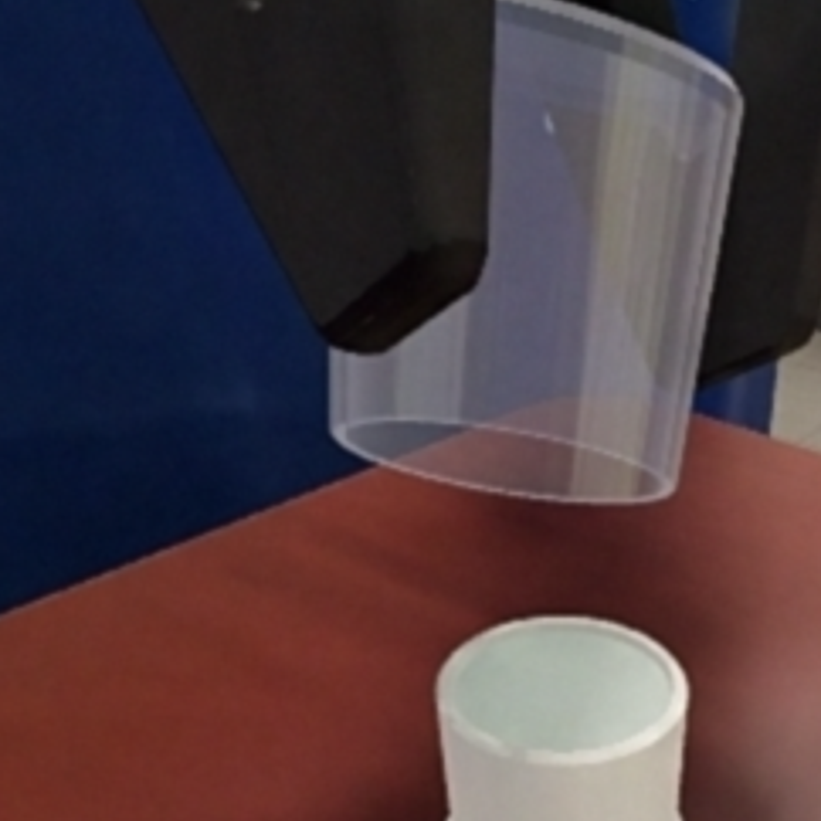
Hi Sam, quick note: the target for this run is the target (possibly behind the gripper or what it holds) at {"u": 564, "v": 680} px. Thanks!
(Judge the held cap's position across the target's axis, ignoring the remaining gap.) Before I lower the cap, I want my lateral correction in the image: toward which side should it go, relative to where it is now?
The right.
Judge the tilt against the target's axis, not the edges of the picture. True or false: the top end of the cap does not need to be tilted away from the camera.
True
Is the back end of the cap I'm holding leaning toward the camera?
No.
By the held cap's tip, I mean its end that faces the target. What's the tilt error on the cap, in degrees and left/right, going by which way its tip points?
8° left
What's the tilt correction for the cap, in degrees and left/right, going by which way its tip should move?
8° right
